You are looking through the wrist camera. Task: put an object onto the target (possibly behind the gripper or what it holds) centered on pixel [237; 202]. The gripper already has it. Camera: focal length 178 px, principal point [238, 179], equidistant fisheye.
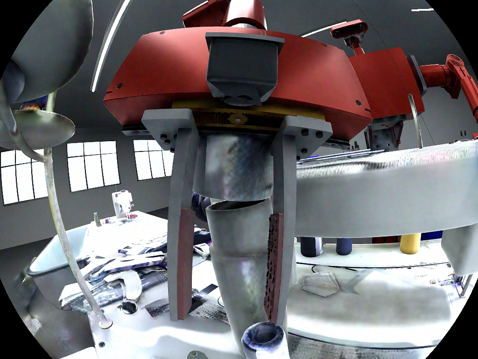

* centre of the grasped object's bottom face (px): [232, 190]
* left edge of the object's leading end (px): [192, 188]
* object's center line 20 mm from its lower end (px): [233, 165]
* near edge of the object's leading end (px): [232, 201]
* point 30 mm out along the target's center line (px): [231, 166]
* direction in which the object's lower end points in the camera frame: [-0.07, 0.99, 0.15]
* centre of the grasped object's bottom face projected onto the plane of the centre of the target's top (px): [234, 203]
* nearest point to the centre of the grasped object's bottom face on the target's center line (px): [235, 189]
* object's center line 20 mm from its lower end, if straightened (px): [228, 165]
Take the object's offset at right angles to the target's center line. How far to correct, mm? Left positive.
-3 mm
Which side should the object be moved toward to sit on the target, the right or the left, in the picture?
right
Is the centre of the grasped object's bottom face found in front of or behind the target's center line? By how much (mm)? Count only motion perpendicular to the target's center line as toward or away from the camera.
Unclear from this view: probably between 8 mm in front and 11 mm behind. A closer look or another angle would help.
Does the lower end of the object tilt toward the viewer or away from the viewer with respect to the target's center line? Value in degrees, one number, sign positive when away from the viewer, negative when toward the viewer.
7
